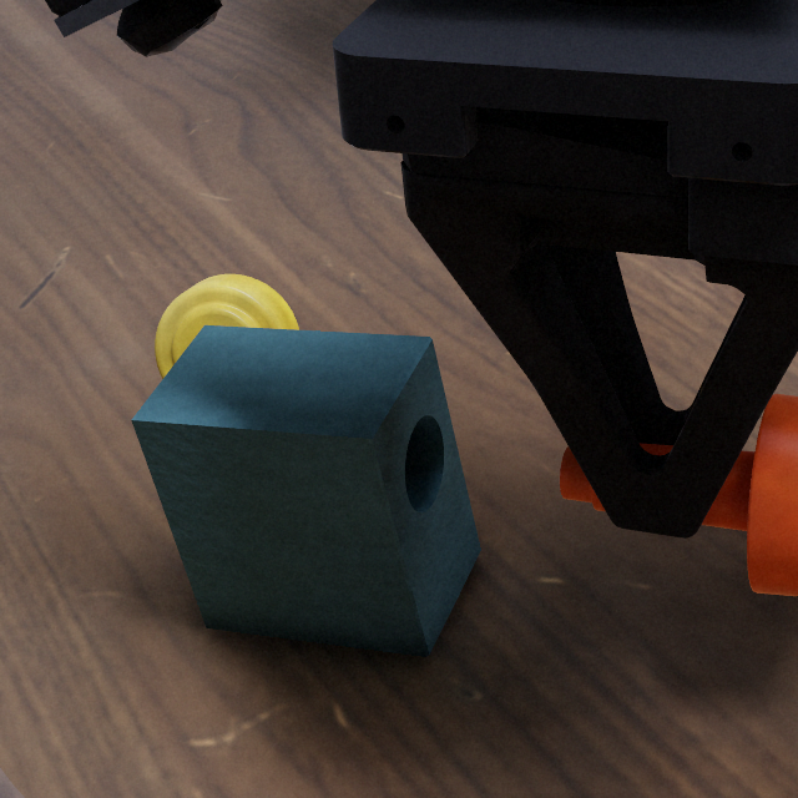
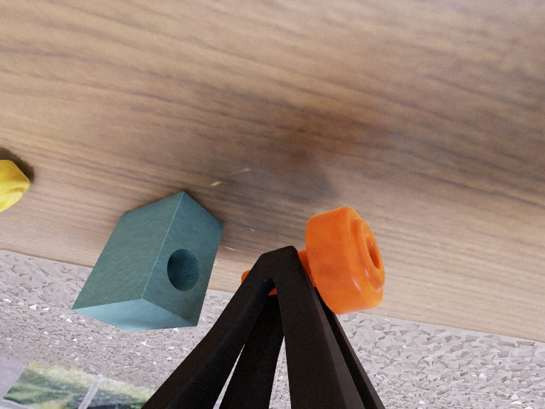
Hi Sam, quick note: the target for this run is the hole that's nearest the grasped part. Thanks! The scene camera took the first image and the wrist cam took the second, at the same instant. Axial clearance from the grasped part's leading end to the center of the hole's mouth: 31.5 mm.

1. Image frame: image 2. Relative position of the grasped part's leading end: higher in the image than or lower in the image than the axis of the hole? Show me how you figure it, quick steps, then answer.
Leading end at (248,283), hole at (183,269)
Gap along the axis ≈ 31.5 mm
Pushed straight in, it lands at (190,292)
Its miss has a component of 23.3 px down in the image
Scale that way ≈ 2.31 px/mm
Offset = 23.3 / 2.31 = 10.1 mm
Answer: Lower

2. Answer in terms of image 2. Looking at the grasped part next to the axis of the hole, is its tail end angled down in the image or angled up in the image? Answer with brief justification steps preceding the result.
Leading end at (248,283)
50 mm back along its center line: (372,251)
If it were straight, that would be at (376,263)
The difference has a component of 12.0 px up in the image
At about 3.25 px/mm, that's 12.0 / 3.25 = 3.7 mm
Its tail end leans asin(3.7 / 50) = 4° that way, so its leading end points down in the image
Answer: Up

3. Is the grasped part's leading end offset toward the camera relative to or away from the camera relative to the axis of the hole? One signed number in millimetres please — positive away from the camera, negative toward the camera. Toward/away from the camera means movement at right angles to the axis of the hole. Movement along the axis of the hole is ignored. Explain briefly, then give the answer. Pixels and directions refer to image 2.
Image 2: leading end at (248,283), hole at (183,269)
Image 1: leading end at (566,471), hole at (425,464)
Let g be the gap along the axis, d the offset away from image 2's camera, and s the offset downward in image 2
s ≈ 10.1 mm
In image 2 it looks 23.0 mm out along the axis: 0.69 g + 0.73 d - 0.04 s = 23.0
In image 1 it looks 24.9 mm out along the axis: 0.92 g - 0.12 d - 0.37 s = 24.9
Solving: g = 31.4 mm, d = 2.3 mm
Answer: +2.3
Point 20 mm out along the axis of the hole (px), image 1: (524,472)
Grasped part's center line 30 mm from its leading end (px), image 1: (736,489)
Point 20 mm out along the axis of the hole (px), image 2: (218,262)
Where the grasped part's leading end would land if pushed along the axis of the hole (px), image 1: (403,458)
